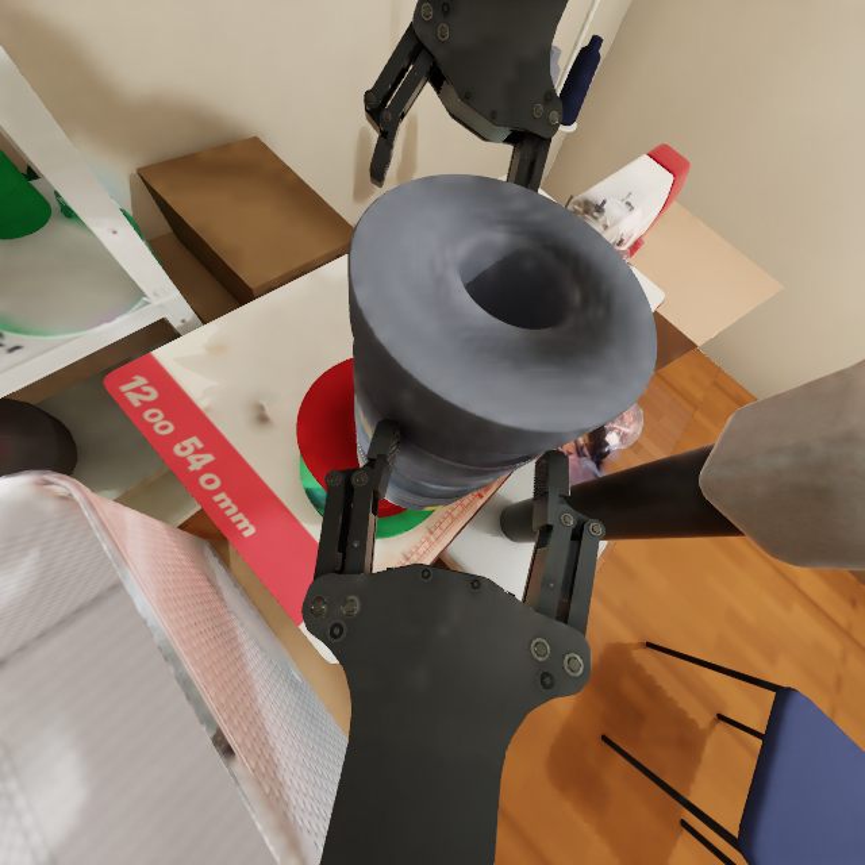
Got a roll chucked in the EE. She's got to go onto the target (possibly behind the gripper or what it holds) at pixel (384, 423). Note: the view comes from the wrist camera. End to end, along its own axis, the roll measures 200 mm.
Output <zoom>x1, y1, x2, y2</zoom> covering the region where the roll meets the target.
<zoom>150, 220, 680, 750</zoom>
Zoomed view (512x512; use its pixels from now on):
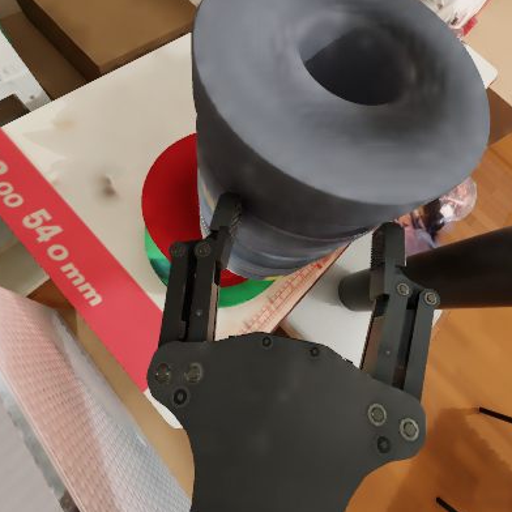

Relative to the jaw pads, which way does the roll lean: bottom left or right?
Left

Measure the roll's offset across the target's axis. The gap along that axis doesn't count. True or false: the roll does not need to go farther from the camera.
False

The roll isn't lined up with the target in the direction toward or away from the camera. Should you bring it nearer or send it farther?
Farther

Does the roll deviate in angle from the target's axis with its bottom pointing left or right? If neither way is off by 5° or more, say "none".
none

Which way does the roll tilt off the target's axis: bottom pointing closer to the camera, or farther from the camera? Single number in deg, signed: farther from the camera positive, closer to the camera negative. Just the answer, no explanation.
-2

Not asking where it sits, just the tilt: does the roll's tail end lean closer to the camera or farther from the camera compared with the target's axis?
Farther

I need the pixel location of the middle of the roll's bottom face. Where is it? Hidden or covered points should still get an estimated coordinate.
(262, 218)

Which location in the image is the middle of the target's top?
(226, 196)

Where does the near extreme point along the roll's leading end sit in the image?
(244, 277)

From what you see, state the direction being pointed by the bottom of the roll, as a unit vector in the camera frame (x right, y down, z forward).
[-0.22, 0.37, 0.90]

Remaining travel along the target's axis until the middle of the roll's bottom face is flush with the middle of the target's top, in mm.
Hard to tell at this size: roughly 0 to 31 mm. A closer look would settle it.

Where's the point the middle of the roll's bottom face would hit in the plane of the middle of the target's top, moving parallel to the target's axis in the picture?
(259, 223)

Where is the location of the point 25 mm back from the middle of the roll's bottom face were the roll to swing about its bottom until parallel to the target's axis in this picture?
(267, 210)
